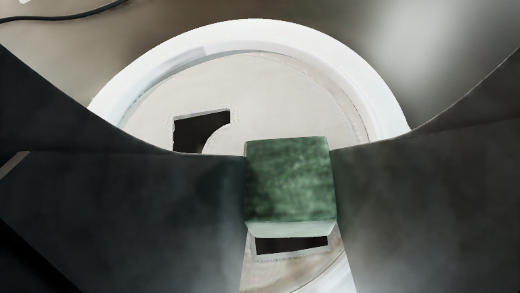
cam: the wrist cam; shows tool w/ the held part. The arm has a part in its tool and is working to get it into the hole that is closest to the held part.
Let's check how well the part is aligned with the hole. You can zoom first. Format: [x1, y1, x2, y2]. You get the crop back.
[220, 103, 410, 293]
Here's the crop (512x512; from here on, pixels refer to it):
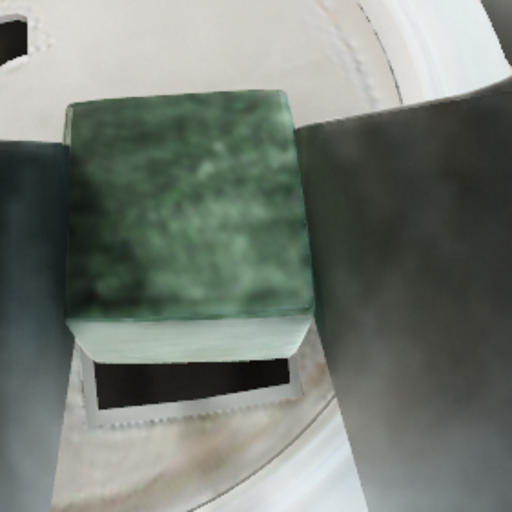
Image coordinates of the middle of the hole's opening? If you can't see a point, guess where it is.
(178, 309)
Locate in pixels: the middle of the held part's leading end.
(187, 265)
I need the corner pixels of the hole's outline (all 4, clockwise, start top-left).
(63, 231), (261, 198), (309, 396), (86, 432)
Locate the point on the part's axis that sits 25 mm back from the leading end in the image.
(181, 209)
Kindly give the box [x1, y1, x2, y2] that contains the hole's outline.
[63, 198, 309, 432]
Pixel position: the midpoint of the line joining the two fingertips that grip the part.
(175, 165)
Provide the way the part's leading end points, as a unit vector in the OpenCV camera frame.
[0.12, 0.45, 0.88]
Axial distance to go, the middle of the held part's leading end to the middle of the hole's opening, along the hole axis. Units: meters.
Hard to tell from nearly end-on: roughly 0.006 to 0.020 m. A look from the side would help.
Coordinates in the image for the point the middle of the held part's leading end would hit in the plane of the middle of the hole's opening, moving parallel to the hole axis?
(188, 290)
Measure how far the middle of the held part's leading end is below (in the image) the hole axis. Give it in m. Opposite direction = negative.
-0.003
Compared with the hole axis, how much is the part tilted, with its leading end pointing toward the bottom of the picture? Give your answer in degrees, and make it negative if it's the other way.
1
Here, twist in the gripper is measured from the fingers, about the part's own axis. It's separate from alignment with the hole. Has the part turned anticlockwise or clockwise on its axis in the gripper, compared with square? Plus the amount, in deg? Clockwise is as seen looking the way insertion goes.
Clockwise, 1 degree
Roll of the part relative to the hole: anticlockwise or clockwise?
Clockwise
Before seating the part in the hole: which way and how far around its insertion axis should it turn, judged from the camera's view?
counterclockwise 8°
